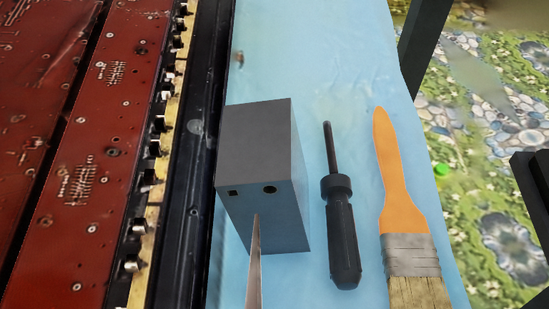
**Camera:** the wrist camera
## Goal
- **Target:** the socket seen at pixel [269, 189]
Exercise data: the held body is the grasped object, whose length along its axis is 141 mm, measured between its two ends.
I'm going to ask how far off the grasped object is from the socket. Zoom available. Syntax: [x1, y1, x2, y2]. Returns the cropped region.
[170, 180, 290, 300]
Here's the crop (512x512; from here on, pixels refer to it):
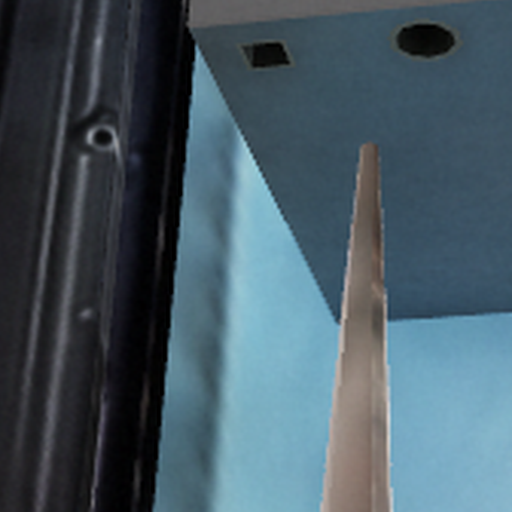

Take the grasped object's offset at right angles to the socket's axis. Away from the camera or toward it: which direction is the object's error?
Away from the camera.

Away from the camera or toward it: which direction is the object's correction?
Toward the camera.
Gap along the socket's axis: 12.5 mm
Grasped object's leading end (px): (369, 148)
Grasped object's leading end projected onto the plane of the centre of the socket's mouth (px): (374, 55)
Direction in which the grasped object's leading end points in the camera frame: [0.00, -0.63, 0.77]

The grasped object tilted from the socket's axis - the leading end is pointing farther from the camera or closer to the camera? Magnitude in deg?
Farther, 12°

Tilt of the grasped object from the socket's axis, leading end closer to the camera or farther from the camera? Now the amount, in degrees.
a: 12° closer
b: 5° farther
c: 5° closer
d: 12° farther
d
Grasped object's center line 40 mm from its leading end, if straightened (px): (353, 492)
